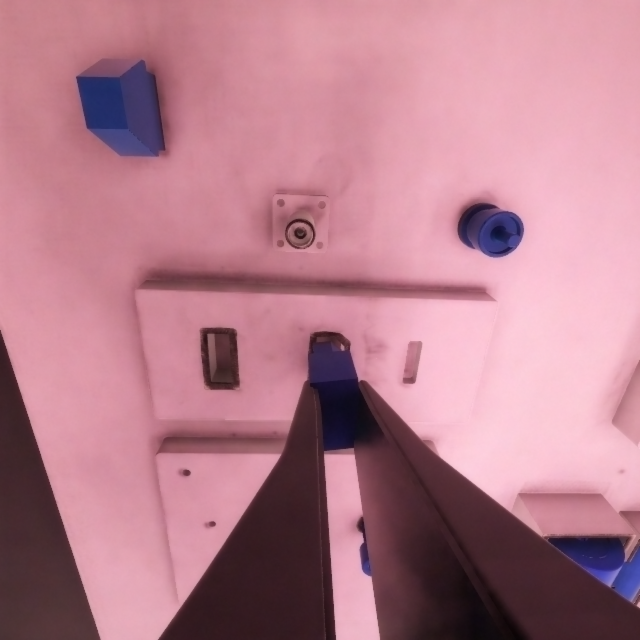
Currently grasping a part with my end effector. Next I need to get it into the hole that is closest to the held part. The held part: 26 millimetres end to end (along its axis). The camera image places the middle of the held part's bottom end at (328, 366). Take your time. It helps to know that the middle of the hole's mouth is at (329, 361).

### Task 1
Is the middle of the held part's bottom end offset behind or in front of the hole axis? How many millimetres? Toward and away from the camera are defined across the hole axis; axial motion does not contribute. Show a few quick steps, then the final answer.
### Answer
Leading end at (328, 366), hole at (329, 361)
Gap along the axis ≈ 8.5 mm
Pushed straight in, it lands at (327, 353)
Its miss has a component of 8.3 px toward the viewer
Scale that way ≈ 2.56 px/mm
Offset = 8.3 / 2.56 = 3.2 mm
Answer: In front, 3.2 mm
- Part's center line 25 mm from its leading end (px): (336, 413)
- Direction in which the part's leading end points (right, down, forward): [-0.06, -0.37, 0.93]
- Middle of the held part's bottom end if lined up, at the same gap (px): (331, 374)
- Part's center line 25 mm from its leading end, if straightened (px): (334, 416)
